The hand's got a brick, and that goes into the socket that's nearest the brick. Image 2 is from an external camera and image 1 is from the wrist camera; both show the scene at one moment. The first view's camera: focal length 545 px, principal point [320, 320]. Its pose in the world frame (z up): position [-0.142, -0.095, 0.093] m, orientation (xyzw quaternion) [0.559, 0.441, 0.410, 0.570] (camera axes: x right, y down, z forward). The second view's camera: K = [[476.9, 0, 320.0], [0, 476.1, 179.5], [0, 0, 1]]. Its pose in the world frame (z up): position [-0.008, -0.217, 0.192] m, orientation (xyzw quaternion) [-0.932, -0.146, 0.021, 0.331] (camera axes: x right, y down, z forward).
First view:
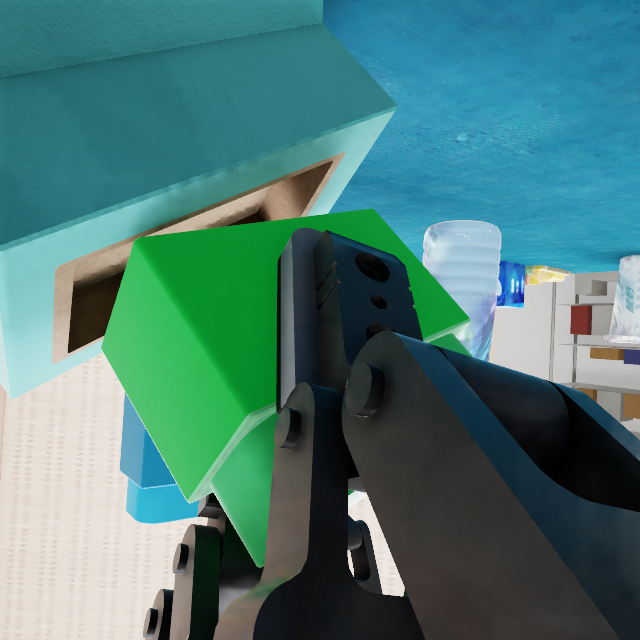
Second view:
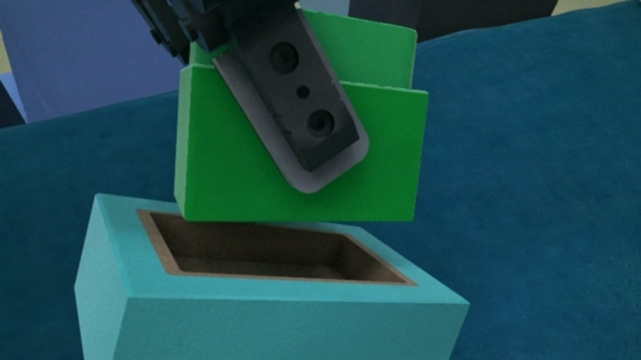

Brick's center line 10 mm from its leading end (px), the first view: [274, 305]
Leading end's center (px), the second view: [291, 208]
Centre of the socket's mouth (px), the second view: [282, 248]
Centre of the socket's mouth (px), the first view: [207, 252]
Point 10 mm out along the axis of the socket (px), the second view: [292, 215]
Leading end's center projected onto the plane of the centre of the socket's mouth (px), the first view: [220, 235]
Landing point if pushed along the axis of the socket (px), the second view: [281, 242]
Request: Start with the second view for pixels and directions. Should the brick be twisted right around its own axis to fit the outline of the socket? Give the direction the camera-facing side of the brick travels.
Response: Yes
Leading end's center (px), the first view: [249, 271]
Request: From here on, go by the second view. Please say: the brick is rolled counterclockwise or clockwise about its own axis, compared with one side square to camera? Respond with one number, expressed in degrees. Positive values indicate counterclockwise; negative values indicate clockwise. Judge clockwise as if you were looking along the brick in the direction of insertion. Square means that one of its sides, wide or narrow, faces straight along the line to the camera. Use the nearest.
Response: 19
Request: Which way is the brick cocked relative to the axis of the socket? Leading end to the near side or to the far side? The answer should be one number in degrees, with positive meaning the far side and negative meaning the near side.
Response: -2
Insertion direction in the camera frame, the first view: [-0.63, -0.76, 0.14]
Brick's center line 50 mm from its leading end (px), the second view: [307, 26]
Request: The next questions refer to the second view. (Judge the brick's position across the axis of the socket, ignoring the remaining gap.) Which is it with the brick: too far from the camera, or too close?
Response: Too far from the camera, 5.3 mm.
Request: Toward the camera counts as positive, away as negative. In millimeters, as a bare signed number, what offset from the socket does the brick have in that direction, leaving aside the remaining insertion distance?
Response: -5.3
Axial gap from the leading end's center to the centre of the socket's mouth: 10.4 mm
